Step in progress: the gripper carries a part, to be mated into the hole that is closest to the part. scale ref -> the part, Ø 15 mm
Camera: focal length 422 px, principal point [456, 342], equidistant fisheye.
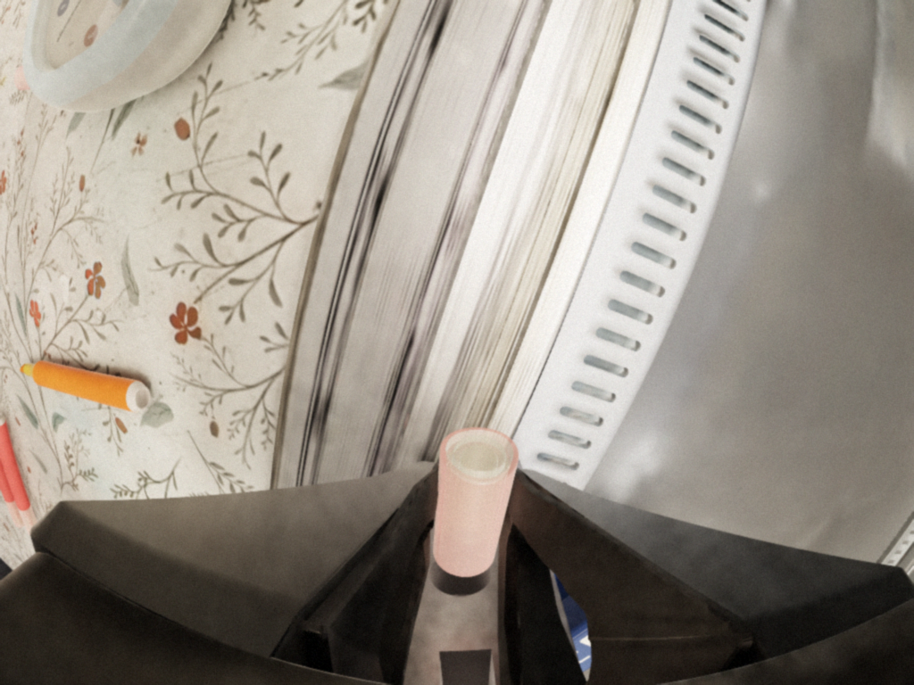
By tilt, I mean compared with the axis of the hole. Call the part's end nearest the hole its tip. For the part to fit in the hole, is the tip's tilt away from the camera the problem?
Yes
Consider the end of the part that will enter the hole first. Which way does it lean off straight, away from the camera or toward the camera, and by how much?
Away from the camera, 13°
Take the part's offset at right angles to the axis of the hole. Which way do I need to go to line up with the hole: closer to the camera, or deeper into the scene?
Deeper into the scene.
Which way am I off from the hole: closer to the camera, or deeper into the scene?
Closer to the camera.
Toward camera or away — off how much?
6.5 mm toward the camera.
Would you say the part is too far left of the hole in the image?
No
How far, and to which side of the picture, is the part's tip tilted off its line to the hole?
5° to the left
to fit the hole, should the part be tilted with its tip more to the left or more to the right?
right
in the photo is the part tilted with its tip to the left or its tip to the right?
left
